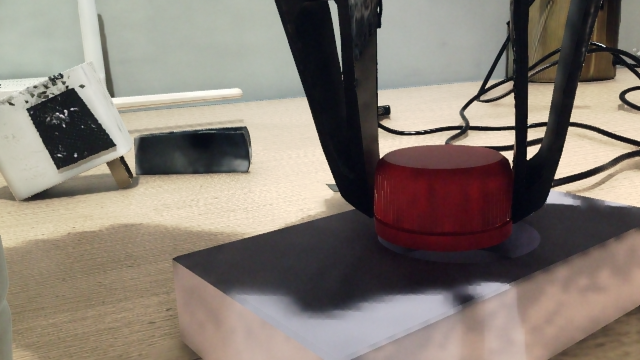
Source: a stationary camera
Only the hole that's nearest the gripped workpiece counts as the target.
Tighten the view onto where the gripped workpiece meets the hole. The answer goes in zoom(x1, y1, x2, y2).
zoom(310, 40, 630, 360)
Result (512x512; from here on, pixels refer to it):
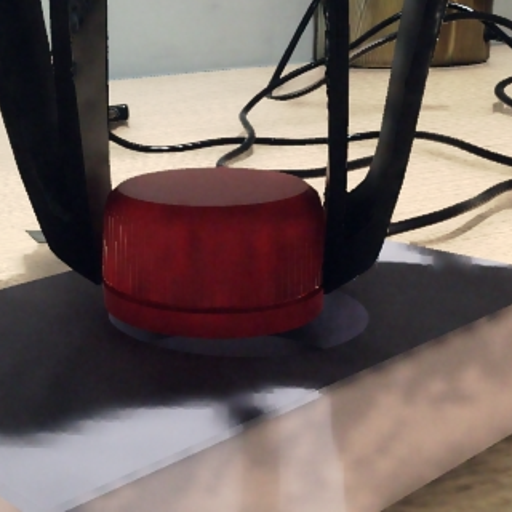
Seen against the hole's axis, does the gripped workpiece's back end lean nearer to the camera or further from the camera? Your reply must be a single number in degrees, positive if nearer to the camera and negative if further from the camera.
0
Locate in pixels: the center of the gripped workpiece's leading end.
[211, 300]
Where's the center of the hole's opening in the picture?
[234, 309]
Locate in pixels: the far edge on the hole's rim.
[233, 273]
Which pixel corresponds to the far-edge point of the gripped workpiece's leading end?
[212, 269]
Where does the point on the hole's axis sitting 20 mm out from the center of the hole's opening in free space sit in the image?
[235, 173]
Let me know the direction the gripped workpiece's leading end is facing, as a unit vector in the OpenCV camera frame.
[0.05, 0.97, 0.24]
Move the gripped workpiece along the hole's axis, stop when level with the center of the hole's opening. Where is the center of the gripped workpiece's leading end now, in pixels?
[211, 310]
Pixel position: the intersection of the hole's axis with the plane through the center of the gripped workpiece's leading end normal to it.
[234, 299]
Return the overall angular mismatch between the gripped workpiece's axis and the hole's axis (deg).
0
